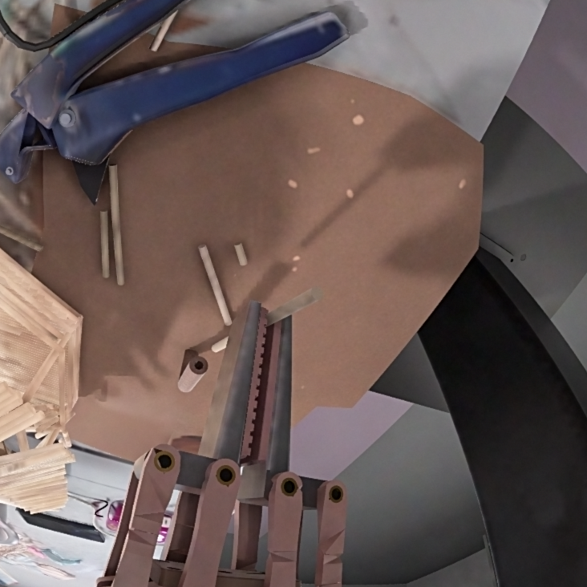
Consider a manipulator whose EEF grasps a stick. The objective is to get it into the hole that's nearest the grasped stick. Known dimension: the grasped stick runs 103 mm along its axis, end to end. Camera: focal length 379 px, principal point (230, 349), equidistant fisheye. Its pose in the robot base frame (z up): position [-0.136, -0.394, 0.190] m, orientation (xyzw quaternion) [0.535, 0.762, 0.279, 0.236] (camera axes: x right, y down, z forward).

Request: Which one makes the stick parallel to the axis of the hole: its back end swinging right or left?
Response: Left
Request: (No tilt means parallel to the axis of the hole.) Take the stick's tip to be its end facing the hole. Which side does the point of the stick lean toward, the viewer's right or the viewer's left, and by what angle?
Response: The viewer's left, 5°
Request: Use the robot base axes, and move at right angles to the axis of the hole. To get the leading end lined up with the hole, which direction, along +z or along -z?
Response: +z
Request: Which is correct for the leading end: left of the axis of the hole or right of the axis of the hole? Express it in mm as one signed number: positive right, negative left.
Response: 6.8
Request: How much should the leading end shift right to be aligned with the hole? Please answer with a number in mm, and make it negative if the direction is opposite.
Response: -6.8
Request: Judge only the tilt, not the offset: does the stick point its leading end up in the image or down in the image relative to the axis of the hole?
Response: Up
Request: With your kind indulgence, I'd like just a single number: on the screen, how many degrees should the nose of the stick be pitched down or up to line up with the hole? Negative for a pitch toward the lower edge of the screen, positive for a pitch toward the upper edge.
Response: -8°
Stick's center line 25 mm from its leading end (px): (230, 339)
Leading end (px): (215, 348)
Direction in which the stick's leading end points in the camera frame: [-0.33, 0.16, 0.93]
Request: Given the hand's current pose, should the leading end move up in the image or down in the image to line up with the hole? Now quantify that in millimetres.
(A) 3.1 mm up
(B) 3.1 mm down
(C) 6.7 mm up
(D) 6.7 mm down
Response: D
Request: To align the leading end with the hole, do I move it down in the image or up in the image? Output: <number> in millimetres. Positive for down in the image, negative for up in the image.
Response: 6.7
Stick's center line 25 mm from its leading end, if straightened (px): (226, 332)
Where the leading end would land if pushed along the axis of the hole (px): (210, 354)
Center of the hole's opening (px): (198, 365)
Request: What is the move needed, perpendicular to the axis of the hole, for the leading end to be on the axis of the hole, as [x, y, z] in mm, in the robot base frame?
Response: [3.7, -5.3, 7.1]
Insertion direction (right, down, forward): [-0.25, 0.29, 0.92]
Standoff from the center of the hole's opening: 12.8 mm
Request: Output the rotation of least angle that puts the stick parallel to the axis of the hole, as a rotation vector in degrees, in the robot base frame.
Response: [3, -6, 6]
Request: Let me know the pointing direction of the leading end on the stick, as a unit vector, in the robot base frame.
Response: [0.82, -0.11, -0.56]
